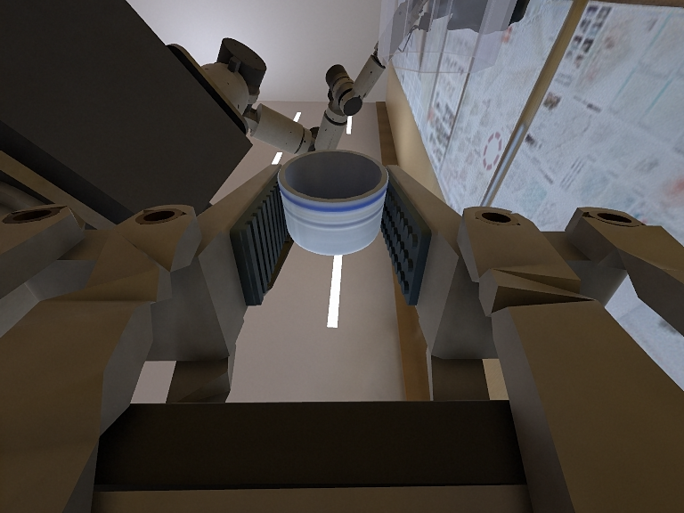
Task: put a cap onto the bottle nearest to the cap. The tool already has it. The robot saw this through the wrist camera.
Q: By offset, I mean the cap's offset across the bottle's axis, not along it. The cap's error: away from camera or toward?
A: Toward the camera.

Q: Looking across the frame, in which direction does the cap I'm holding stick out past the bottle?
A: To the left.

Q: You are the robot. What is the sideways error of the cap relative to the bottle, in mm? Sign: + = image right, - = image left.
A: -24.3 mm

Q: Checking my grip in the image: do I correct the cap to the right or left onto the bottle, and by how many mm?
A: Right, 24.3 mm
